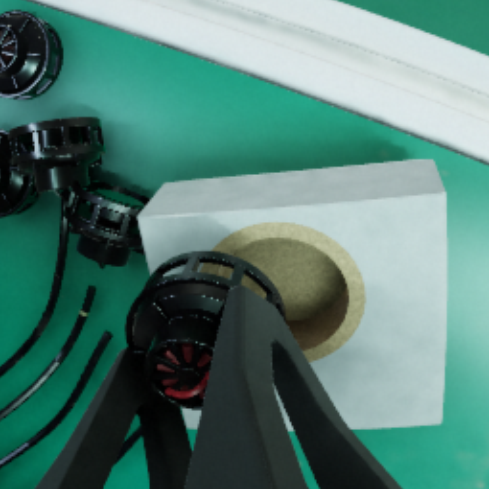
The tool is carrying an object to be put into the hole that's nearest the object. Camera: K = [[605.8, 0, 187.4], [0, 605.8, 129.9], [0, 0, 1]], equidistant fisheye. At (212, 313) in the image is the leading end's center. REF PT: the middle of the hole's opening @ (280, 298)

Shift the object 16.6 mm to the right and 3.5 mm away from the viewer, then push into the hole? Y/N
Yes. It's already straight, so go ahead.

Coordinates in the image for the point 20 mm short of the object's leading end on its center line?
(195, 360)

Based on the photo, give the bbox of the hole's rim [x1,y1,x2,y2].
[213, 237, 348, 352]

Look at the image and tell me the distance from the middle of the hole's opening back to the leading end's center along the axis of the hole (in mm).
22.4

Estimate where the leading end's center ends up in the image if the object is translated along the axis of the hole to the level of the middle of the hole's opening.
(229, 272)

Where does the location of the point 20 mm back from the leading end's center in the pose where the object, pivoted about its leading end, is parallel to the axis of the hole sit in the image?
(194, 359)

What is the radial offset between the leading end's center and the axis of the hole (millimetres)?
17.0
